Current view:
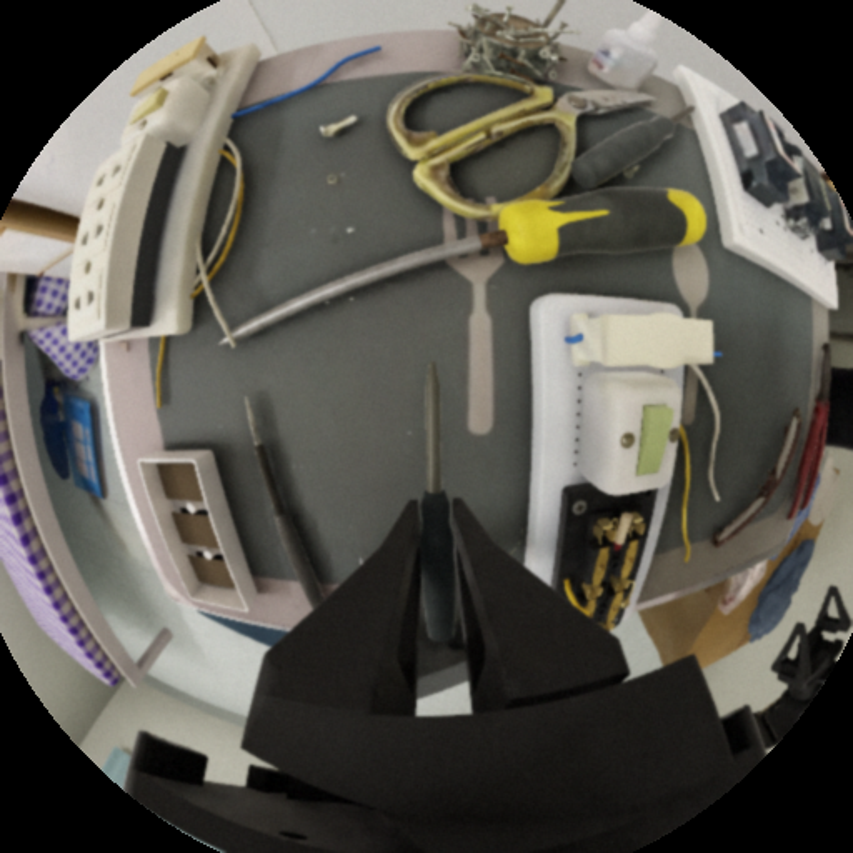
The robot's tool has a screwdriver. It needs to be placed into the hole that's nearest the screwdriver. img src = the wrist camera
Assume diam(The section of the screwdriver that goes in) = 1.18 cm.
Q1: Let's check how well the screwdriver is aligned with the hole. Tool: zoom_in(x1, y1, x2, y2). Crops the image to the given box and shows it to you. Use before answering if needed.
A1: zoom_in(330, 540, 500, 710)
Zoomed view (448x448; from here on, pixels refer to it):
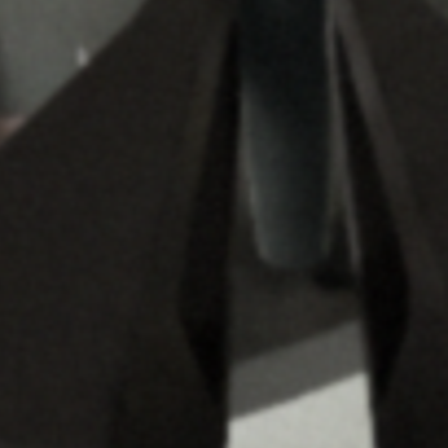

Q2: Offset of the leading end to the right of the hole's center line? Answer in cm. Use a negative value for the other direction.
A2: -0.70

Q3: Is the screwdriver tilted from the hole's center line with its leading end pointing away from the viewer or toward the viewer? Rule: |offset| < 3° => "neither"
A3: Toward
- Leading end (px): (294, 255)
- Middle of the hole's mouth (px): (339, 256)
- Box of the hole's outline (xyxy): [294, 225, 384, 290]
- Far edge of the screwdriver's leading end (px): (294, 236)
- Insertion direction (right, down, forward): [0.05, 0.97, 0.25]
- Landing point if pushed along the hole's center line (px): (294, 258)
